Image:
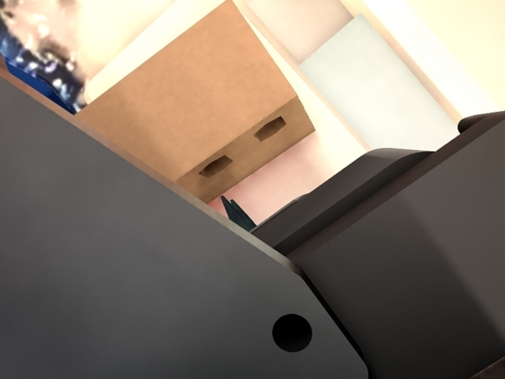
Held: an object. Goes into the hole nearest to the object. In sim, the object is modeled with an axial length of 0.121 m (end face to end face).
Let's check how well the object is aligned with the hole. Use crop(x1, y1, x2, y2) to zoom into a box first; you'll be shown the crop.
crop(140, 120, 260, 240)
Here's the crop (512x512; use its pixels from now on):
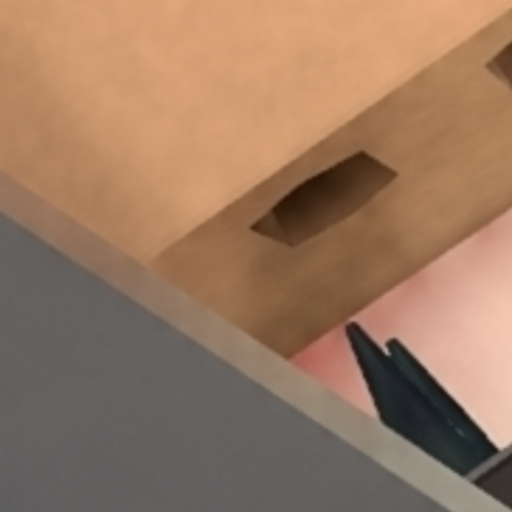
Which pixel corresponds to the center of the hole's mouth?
(325, 200)
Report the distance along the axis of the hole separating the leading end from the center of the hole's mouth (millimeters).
12.1
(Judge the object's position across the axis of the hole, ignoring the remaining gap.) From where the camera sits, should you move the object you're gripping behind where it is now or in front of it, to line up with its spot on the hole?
Behind
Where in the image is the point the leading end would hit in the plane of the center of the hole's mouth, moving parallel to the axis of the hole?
(293, 205)
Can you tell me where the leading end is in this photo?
(370, 332)
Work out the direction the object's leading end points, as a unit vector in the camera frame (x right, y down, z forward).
[-0.53, -0.82, 0.24]
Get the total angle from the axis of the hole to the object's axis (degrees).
1
